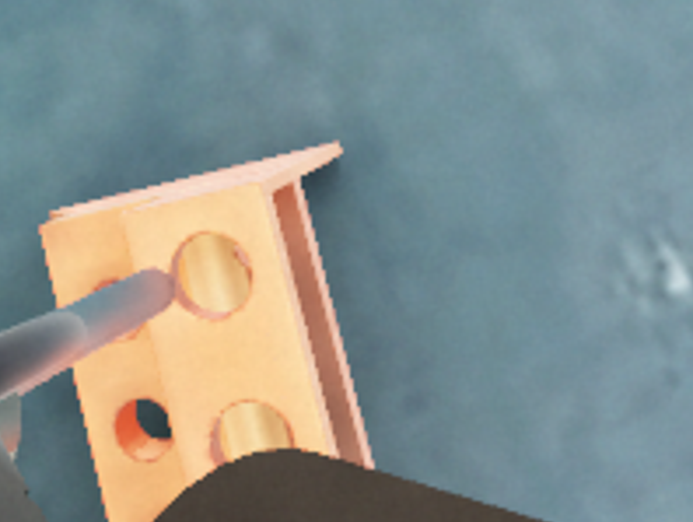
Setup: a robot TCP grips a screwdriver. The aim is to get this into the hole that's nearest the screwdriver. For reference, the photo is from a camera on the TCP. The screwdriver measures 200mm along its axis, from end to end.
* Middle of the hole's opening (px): [209, 276]
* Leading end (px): [168, 282]
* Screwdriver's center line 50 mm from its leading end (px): [63, 337]
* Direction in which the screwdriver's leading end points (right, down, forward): [0.26, 0.11, 0.96]
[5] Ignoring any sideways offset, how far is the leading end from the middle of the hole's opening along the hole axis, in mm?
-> Can't tell exactly when looking along the axis: about 16 to 46 mm. A side view would help.
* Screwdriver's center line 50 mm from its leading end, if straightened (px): [71, 344]
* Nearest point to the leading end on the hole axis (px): [156, 313]
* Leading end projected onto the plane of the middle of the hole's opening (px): [220, 249]
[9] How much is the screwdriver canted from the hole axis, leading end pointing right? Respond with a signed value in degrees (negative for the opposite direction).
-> 1
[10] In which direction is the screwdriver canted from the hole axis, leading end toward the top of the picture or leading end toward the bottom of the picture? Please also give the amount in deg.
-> Down, 1°
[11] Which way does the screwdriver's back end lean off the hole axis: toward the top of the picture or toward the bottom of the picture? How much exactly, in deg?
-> Up, 1°
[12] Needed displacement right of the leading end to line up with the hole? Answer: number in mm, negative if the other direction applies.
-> -2
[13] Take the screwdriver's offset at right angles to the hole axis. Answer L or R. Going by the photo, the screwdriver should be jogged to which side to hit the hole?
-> L
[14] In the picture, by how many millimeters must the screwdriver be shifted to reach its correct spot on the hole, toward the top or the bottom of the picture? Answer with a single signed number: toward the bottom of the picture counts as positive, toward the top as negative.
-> +4 mm
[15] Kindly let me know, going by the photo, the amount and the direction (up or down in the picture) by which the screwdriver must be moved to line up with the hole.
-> Down, 4 mm
